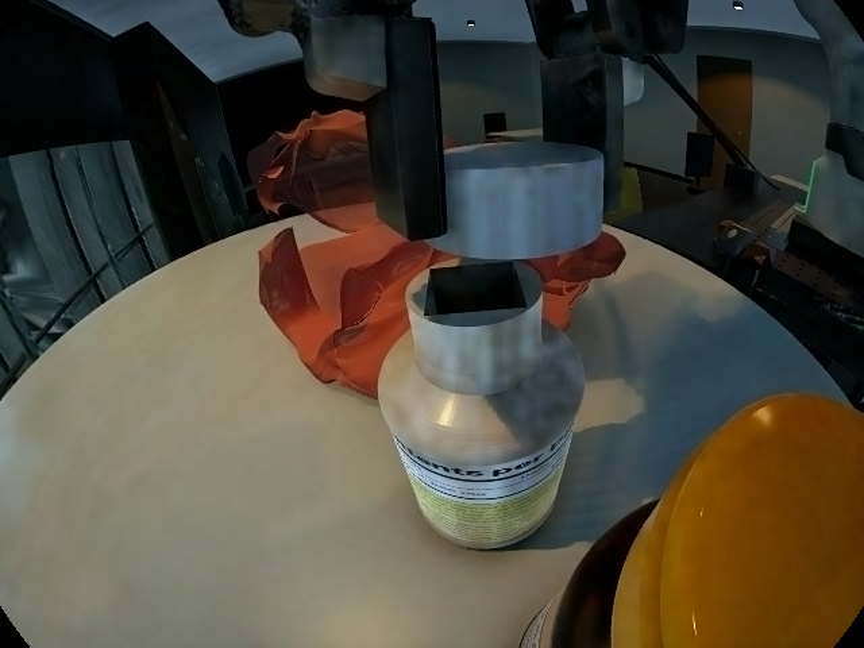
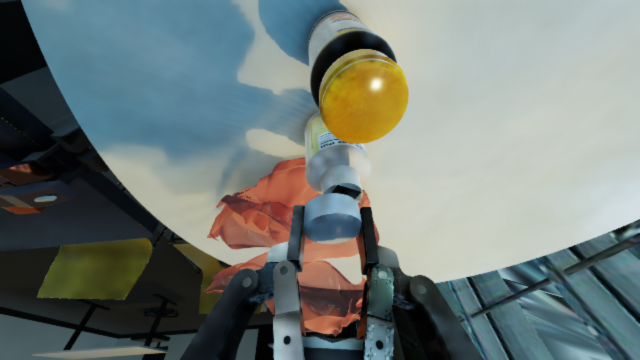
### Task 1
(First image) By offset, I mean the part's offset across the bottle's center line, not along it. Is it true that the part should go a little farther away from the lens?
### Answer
No
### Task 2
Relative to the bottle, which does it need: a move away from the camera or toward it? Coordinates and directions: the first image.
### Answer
toward
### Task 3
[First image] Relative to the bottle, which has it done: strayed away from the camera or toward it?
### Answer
away
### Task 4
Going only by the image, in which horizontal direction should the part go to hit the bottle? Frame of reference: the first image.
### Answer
Leftward
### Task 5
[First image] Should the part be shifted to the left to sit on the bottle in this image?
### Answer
Yes
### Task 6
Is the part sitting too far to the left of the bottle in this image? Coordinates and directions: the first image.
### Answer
No
